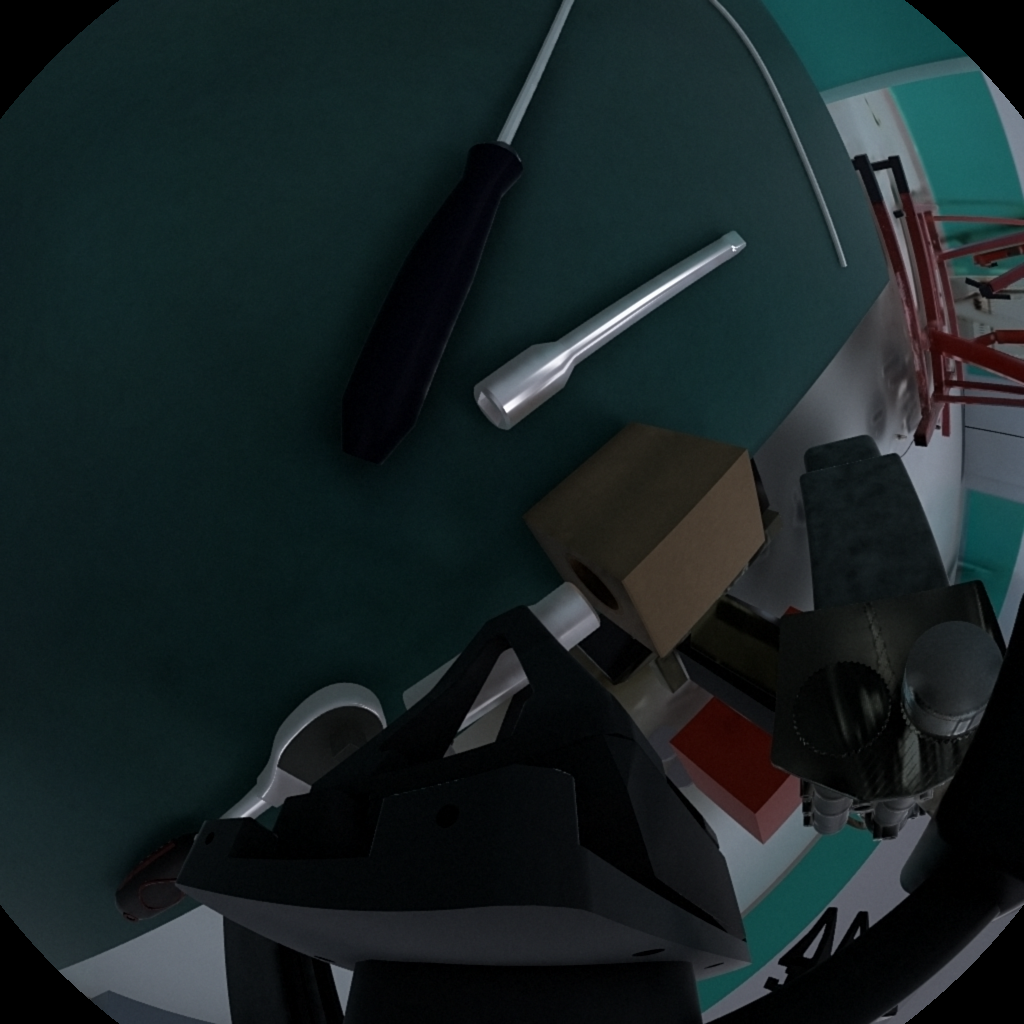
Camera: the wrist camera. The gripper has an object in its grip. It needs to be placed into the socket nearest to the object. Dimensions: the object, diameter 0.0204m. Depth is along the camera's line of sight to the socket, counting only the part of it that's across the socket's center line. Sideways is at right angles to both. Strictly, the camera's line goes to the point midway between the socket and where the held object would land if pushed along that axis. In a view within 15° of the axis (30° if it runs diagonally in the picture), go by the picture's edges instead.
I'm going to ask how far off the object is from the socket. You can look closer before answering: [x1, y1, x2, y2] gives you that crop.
[440, 500, 640, 700]
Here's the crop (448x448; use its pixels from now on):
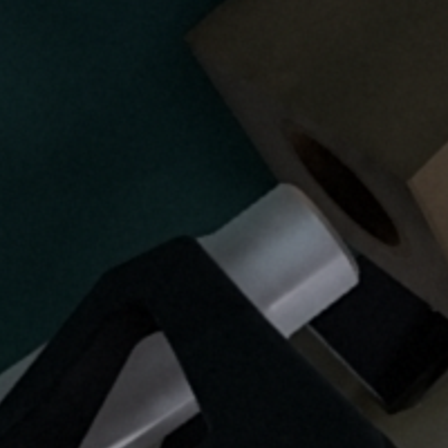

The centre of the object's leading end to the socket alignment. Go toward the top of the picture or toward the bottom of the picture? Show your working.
Leading end at (324, 229), socket at (344, 189)
Gap along the axis ≈ 4.7 mm
Pushed straight in, it lands at (347, 207)
Its miss has a component of 15.2 px toward the bottom of the picture
Scale that way ≈ 7.07 px/mm
Offset = 15.2 / 7.07 = 2.1 mm
Answer: Up

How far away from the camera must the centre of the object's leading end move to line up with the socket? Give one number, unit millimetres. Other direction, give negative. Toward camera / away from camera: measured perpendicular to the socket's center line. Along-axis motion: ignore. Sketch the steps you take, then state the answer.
Leading end at (324, 229), socket at (344, 189)
Gap along the axis ≈ 4.7 mm
Pushed straight in, it lands at (347, 207)
Its miss has a component of 9.9 px further from the camera
Scale that way ≈ 1.48 px/mm
Offset = 9.9 / 1.48 = 6.7 mm
Answer: -6.7

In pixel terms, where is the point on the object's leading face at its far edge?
(317, 235)

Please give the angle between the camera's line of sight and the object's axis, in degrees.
82 degrees

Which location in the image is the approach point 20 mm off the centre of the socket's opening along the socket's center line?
(236, 289)

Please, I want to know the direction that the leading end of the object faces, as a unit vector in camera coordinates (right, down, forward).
[0.81, -0.57, 0.13]

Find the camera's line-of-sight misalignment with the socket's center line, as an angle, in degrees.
78 degrees

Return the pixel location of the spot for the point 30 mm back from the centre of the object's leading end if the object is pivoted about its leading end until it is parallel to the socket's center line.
(166, 371)

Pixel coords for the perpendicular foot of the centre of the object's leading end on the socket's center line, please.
(319, 212)
